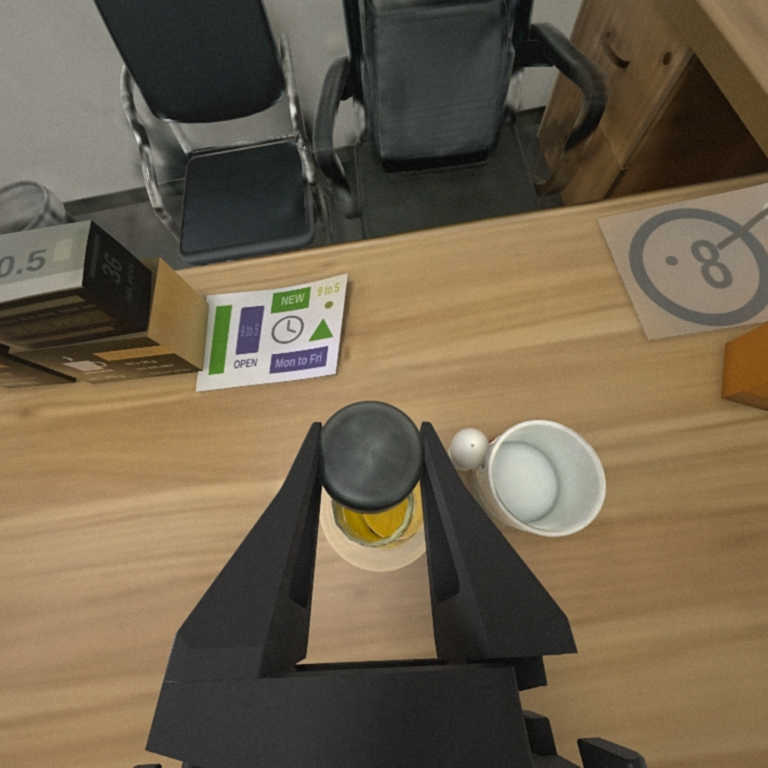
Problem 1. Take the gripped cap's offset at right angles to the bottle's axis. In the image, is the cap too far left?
No
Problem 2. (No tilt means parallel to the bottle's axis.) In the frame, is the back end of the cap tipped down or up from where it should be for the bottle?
up
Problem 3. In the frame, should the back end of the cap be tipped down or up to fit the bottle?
down
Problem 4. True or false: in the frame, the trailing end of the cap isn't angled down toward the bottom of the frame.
True
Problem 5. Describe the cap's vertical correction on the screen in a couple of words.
Move it down
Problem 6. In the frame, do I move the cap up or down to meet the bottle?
down
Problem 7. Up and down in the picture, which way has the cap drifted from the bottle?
Up
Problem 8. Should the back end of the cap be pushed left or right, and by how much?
Left, 7°
